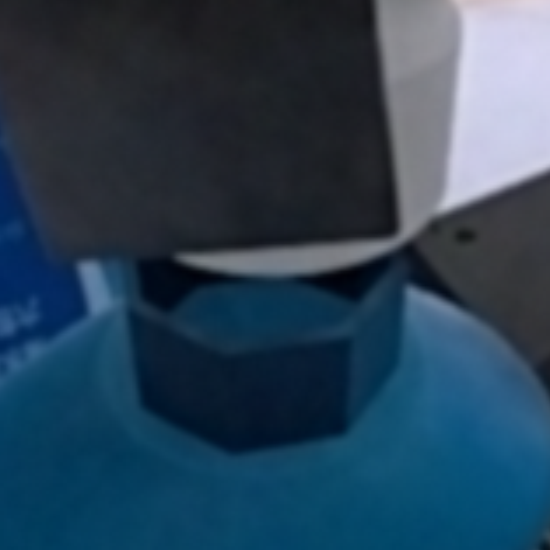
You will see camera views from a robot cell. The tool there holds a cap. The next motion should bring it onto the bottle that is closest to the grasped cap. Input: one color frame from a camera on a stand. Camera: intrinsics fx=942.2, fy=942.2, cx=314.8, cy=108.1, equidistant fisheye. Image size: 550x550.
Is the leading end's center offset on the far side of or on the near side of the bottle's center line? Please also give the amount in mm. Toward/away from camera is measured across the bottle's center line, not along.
far side, 7.2 mm
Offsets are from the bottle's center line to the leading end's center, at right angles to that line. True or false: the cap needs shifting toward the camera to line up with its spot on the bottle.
True
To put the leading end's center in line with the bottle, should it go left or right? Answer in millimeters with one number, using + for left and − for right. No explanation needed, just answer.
1.9
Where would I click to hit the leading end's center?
(278, 166)
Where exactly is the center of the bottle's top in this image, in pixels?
(258, 251)
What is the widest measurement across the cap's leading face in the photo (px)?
337 px
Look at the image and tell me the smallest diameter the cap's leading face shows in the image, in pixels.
187 px
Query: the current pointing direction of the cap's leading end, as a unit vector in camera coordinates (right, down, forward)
[0.01, 0.87, 0.49]
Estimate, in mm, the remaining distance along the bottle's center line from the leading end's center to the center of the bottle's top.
4.3 mm
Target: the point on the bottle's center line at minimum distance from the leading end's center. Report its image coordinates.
(257, 212)
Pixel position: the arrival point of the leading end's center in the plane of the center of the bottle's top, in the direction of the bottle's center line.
(278, 204)
